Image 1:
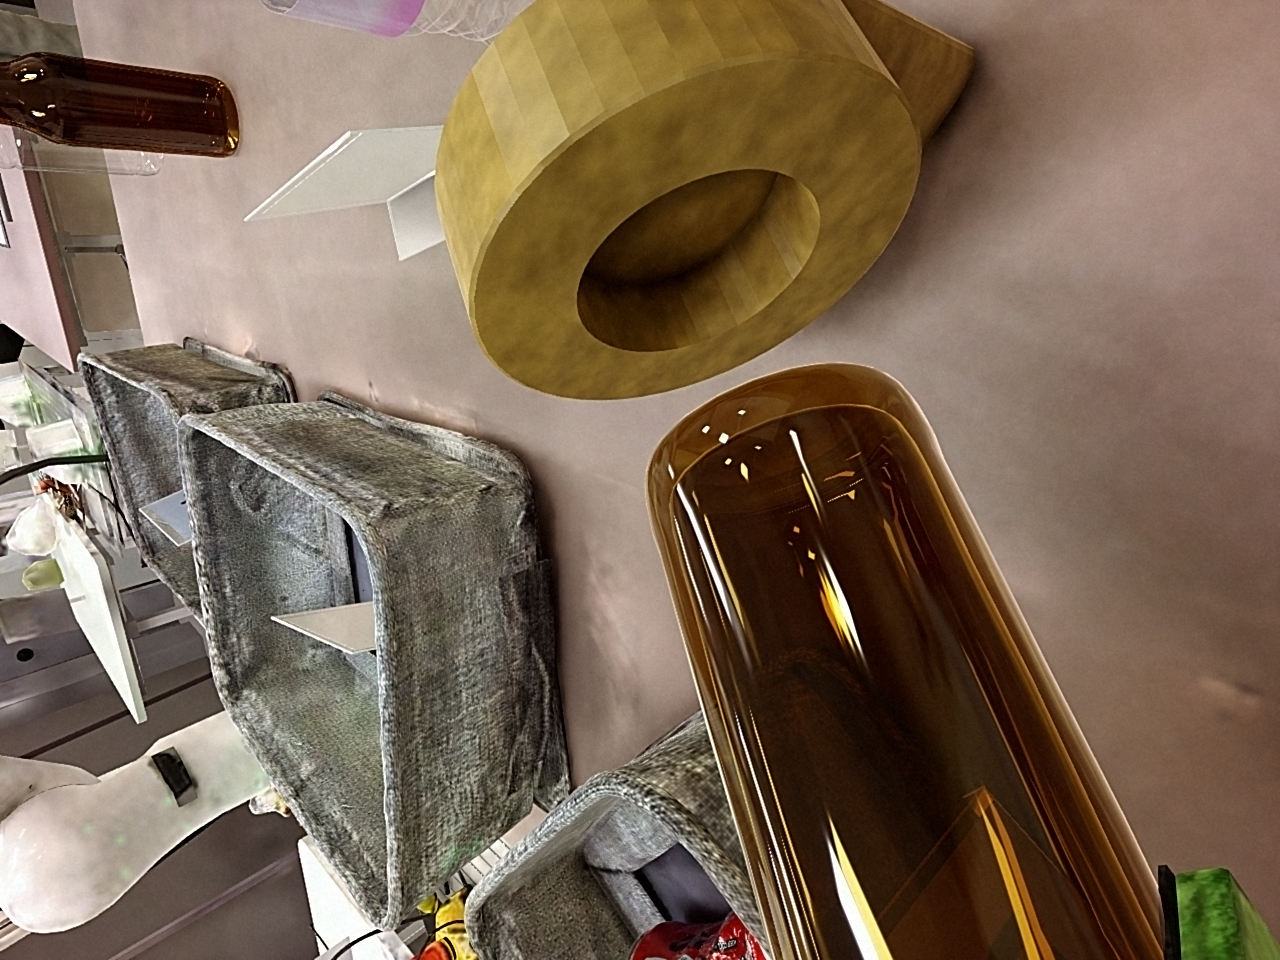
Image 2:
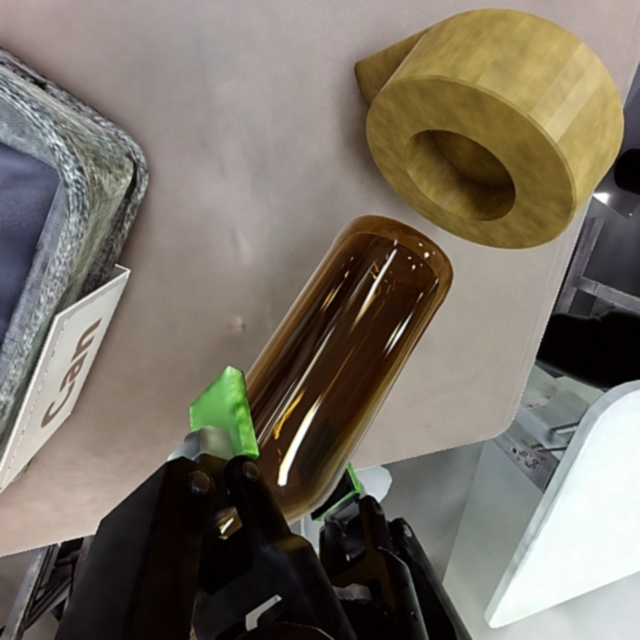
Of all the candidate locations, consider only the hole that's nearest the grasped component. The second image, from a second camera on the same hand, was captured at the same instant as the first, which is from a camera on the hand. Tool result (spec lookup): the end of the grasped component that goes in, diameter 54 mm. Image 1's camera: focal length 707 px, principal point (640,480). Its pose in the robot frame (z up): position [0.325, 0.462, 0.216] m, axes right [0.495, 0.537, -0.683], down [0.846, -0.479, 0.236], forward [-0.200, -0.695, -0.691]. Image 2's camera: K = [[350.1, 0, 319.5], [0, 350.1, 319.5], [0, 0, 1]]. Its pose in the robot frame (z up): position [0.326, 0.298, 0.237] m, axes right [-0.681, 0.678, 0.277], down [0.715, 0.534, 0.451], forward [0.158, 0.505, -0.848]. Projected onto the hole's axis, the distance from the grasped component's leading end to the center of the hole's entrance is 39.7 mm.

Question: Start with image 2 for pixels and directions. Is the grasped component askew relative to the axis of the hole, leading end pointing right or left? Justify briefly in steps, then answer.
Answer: Leading end at (402,248)
50 mm back along its center line: (342,344)
If it were straight, that would be at (334,339)
The difference has a component of 9.0 px right
At about 2.34 px/mm, that's 9.0 / 2.34 = 3.8 mm
Its back end leans asin(3.8 / 50) = 4° that way, so its leading end points left
Answer: left
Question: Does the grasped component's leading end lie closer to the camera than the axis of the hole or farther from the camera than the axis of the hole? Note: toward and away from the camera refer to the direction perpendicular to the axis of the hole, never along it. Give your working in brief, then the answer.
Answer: Image 2: leading end at (402,248), hole at (455,179)
Image 1: leading end at (768,435), hole at (699,274)
Let g be the gap along the axis, d the offset away from image 2's camera, and s the offset to the right in image 2
s ≈ -0.5 mm
In image 2 it looks 33.6 mm out along the axis: 0.86 g + 0.52 d = 33.6
In image 1 it looks -0.8 mm across the axis (right is positive): 0.94 d + 0.34 s = -0.8
Solving: g = 39.5 mm, d = -0.7 mm
Answer: closer
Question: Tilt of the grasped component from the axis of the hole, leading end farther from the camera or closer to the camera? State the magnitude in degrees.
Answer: 5 degrees farther
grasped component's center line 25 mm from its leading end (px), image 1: (813,553)
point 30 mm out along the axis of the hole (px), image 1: (753,391)
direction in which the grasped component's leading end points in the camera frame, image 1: [-0.24, -0.87, 0.43]
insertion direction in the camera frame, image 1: [-0.32, -0.88, 0.35]
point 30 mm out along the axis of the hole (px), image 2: (415,232)
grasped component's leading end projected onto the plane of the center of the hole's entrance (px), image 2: (454,178)
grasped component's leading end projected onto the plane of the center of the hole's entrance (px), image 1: (696,276)
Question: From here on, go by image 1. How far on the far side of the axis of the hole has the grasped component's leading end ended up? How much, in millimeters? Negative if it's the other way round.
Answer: 0.3
